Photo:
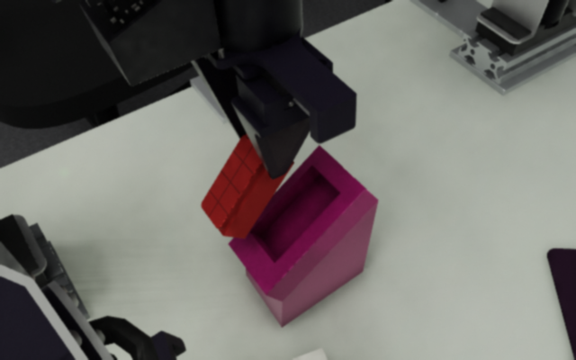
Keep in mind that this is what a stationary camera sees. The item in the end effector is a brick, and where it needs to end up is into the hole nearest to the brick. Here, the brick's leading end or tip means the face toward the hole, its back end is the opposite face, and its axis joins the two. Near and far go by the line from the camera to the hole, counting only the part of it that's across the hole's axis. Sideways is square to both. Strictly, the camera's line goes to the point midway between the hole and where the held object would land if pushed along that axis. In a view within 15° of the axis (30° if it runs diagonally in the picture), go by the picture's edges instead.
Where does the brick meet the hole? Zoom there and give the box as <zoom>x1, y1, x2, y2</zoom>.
<zoom>190, 80, 410, 300</zoom>
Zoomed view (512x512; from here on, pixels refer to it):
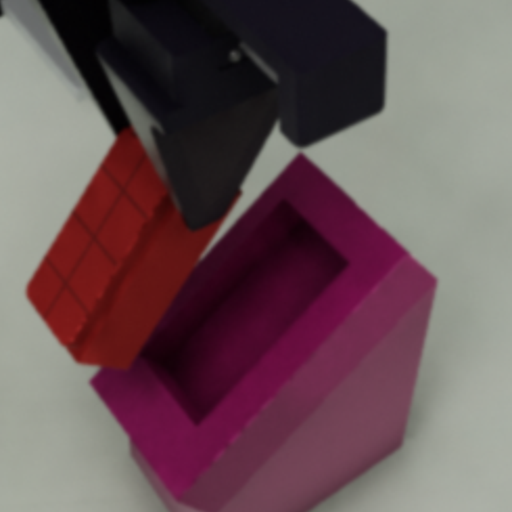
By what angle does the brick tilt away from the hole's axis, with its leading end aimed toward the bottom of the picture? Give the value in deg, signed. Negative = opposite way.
-15
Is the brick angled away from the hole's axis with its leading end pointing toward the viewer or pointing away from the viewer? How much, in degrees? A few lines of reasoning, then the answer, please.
Leading end at (155, 250)
20 mm back along its center line: (104, 239)
If it were straight, that would be at (115, 224)
The difference has a component of 2.7 px away from the viewer
At about 2.67 px/mm, that's 2.7 / 2.67 = 1.0 mm
Its back end leans asin(1.0 / 20) = 3° that way, so its leading end points toward the viewer
Answer: 3° toward
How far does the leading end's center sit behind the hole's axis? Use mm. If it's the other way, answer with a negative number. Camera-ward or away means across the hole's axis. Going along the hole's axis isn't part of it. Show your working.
Leading end at (155, 250), hole at (240, 310)
Gap along the axis ≈ 31.0 mm
Pushed straight in, it lands at (210, 286)
Its miss has a component of 38.4 px away from the viewer
Scale that way ≈ 2.65 px/mm
Offset = 38.4 / 2.65 = 14.5 mm
Answer: 14.5
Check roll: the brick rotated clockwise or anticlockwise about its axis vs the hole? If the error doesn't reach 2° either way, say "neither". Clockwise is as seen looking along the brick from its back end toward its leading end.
neither
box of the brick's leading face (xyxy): [75, 129, 243, 370]
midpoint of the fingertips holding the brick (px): (175, 187)
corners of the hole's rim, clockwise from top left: (283, 197), (349, 263), (196, 427), (139, 354)
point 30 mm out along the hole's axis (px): (188, 275)
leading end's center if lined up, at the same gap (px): (186, 274)
